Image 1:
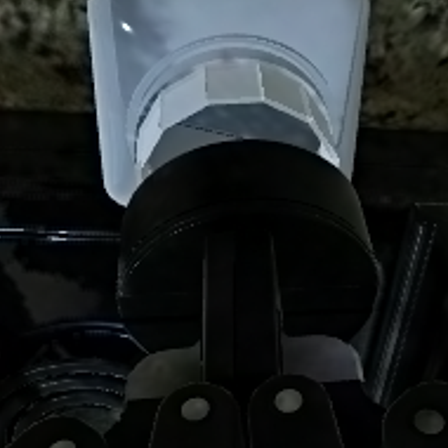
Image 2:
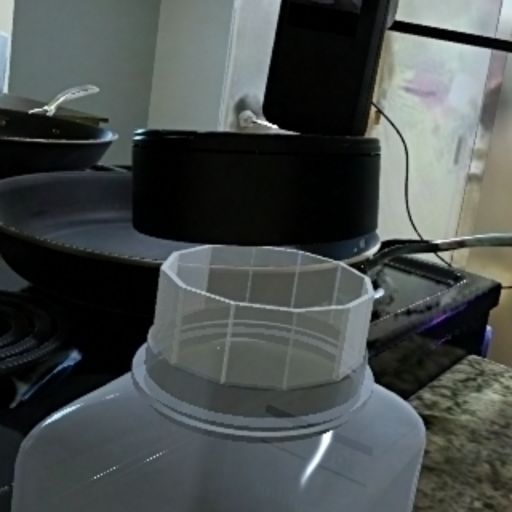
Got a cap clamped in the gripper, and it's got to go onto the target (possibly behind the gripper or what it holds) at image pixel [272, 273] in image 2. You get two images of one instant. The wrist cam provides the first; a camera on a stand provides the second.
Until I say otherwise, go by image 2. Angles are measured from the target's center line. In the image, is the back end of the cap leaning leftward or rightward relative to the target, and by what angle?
Leftward, 7°

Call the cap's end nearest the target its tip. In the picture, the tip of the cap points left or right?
right

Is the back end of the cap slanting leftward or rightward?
It slants leftward.

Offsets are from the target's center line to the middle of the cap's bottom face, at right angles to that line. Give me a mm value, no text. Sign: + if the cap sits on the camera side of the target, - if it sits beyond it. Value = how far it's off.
-2

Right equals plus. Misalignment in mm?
-4 mm

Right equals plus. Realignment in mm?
4 mm

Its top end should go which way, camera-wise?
Toward the camera.
